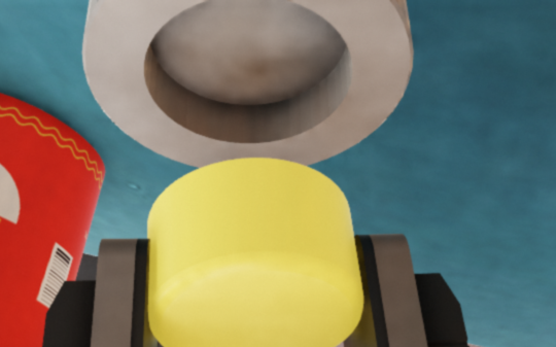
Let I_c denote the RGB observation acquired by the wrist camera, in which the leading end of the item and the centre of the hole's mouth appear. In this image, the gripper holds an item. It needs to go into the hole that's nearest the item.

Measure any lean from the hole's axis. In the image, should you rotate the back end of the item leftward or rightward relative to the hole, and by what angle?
Leftward, 4°
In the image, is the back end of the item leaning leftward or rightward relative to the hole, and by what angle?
Rightward, 4°
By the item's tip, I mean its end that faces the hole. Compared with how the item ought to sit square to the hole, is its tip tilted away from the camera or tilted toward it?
Away from the camera
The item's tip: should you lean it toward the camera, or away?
toward
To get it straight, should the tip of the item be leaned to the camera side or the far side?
Lean it 5° to the camera side.
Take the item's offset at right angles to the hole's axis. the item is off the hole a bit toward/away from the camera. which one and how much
toward, 1.5 mm
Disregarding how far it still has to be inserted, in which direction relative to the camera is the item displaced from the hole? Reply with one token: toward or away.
toward
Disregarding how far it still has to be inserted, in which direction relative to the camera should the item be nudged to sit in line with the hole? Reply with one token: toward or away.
away
